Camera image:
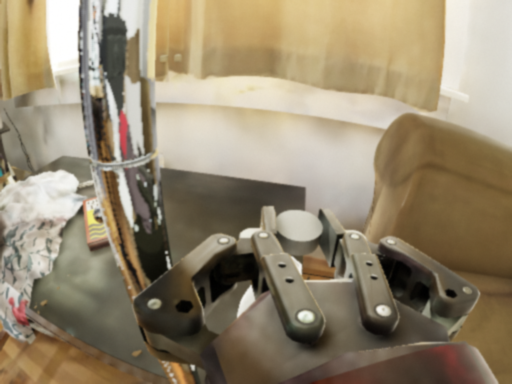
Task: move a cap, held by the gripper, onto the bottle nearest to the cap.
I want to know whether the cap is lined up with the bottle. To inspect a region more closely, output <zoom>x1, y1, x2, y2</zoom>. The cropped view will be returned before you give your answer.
<zoom>230, 200, 340, 310</zoom>
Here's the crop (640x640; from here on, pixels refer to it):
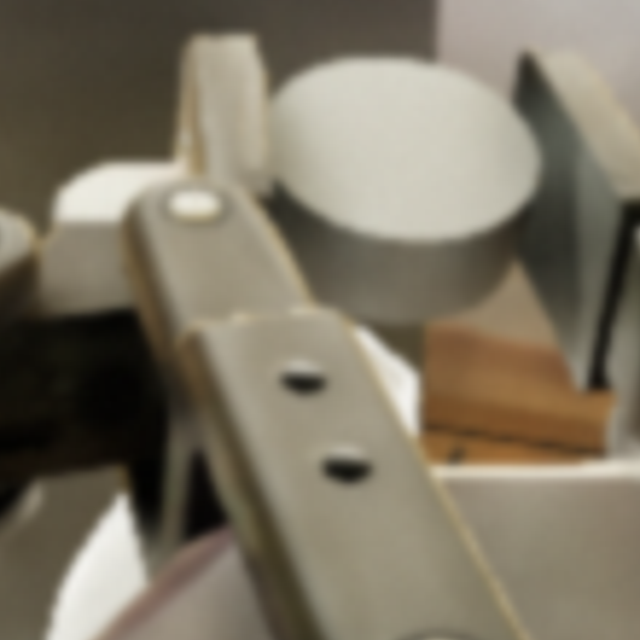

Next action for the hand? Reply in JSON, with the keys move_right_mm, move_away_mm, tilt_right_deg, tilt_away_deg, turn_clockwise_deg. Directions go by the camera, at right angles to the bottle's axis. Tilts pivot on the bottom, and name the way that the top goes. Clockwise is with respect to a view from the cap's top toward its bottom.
{"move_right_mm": -4.1, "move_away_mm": -6.4, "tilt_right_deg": 0, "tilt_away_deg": 4, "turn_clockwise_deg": 0}
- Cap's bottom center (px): [385, 226]
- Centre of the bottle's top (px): [316, 389]
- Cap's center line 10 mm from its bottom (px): [398, 157]
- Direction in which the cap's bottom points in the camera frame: [-0.04, 0.84, 0.55]
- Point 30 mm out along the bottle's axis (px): [354, 183]
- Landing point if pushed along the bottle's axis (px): [358, 359]
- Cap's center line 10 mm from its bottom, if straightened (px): [399, 152]
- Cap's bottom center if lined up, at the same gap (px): [341, 255]
